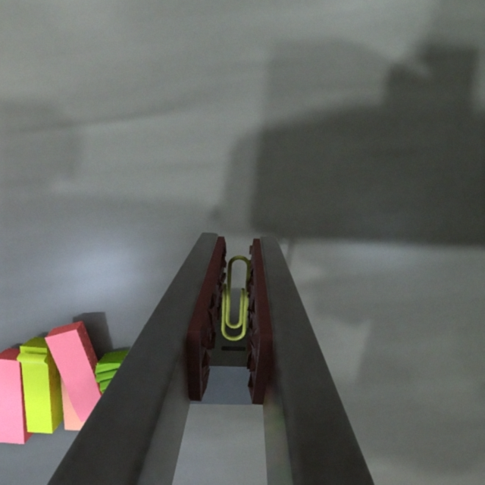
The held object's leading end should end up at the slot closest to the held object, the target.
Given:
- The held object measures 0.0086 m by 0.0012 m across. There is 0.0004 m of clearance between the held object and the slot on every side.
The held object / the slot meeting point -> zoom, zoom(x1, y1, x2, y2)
zoom(150, 270, 260, 380)
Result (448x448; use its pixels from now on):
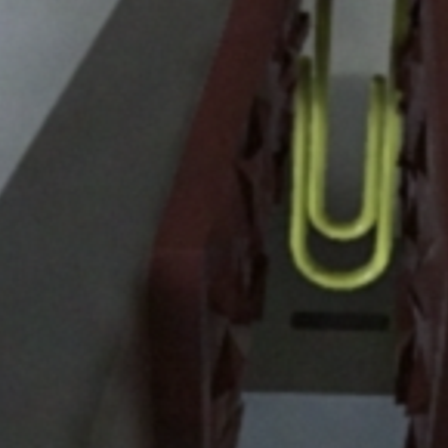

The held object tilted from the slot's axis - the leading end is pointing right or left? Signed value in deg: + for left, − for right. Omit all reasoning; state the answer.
-0.3

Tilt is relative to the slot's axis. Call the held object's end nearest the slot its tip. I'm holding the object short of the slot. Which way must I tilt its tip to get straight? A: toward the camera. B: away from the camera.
B

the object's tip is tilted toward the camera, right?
yes

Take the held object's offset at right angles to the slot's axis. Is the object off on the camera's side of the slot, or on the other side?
the camera's side

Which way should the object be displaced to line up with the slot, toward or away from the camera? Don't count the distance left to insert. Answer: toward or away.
away
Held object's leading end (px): [338, 286]
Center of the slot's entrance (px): [339, 321]
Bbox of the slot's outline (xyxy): [289, 311, 390, 331]
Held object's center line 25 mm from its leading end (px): [353, 35]
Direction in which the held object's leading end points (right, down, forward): [-0.06, 0.94, 0.34]
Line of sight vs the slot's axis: 40.5°
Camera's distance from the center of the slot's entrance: 9.2 cm
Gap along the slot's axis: 6.4 mm
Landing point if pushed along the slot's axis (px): [335, 338]
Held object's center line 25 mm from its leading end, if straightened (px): [353, 46]
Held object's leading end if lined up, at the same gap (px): [343, 269]
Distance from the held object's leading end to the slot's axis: 1.9 mm
